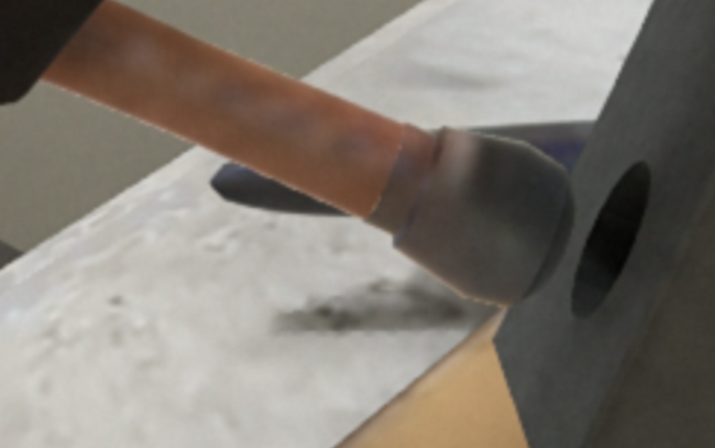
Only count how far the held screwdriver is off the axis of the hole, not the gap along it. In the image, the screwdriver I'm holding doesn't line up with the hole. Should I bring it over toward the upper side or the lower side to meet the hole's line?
upper

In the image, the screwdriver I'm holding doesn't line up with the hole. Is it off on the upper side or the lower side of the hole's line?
lower

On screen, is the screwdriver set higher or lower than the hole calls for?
lower
